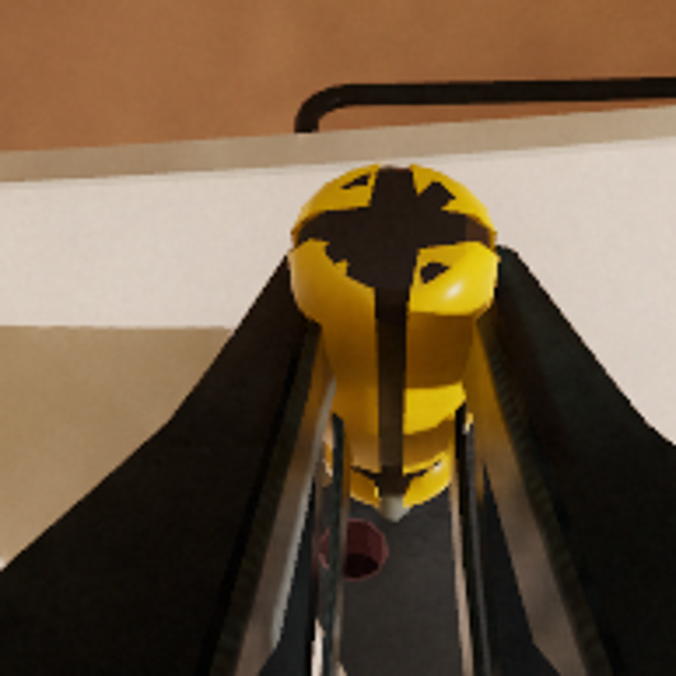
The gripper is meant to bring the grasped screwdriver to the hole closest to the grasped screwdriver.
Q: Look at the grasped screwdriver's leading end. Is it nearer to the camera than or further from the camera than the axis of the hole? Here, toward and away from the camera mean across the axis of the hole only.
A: further

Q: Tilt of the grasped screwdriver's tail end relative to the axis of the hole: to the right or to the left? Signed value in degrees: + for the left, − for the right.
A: +0.5

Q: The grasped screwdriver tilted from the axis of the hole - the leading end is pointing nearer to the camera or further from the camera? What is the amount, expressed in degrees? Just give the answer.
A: 1.9° further

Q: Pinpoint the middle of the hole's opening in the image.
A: (353, 549)

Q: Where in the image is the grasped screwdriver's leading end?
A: (392, 510)

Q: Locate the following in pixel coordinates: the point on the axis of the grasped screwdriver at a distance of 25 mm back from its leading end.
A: (391, 446)

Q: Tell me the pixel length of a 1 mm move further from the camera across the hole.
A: 6.5

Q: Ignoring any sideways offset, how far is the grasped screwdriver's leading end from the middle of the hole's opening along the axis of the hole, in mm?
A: 1.7 mm
